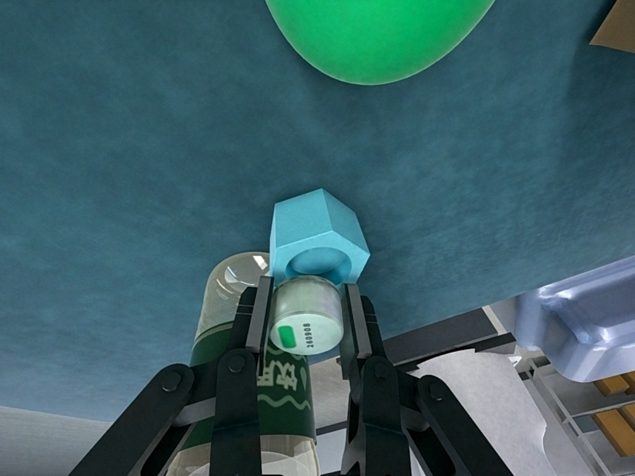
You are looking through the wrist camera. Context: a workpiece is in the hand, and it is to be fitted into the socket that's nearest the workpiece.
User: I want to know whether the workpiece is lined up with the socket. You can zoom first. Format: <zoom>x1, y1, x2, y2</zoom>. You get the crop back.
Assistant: <zoom>190, 150, 390, 350</zoom>
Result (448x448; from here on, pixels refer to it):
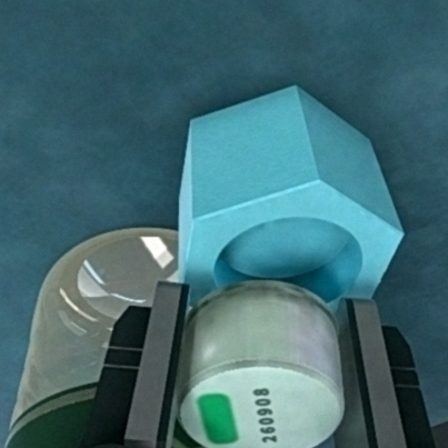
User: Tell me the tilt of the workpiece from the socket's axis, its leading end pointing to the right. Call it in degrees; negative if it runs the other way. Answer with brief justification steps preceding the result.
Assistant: Leading end at [261, 334]
20 mm back along its center line: [260, 416]
If it were straight, that would be at [271, 421]
The difference has a component of 9.5 px to the left
At about 5.2 px/mm, that's 9.5 / 5.2 = 1.8 mm
Its tail end leans asin(1.8 / 20) = 5° that way, so its leading end points to the right
=> 5
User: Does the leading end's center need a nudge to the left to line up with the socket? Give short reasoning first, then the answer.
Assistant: Leading end at [261, 334], socket at [288, 270]
Gap along the axis ≈ 16.0 mm
Pushed straight in, it lands at [255, 277]
Its miss has a component of 34.6 px to the left
Scale that way ≈ 4.21 px/mm
Offset = 34.6 / 4.21 = 8.2 mm
=> No
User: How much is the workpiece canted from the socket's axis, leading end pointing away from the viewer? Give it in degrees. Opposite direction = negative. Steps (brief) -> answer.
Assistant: If it were straight, the workpiece would be seen about 56° from end-on
It's seen about 50° from end-on
Its tail end leans 56 - 50 = 6° toward the viewer, so its leading end points away from the viewer
=> 6
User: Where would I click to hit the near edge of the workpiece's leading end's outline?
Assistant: [253, 279]
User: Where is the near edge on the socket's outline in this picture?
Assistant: [283, 217]
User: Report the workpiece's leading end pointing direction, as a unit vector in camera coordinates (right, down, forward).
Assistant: [-0.02, -0.60, 0.80]
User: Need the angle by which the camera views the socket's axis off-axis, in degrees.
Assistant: 51 degrees
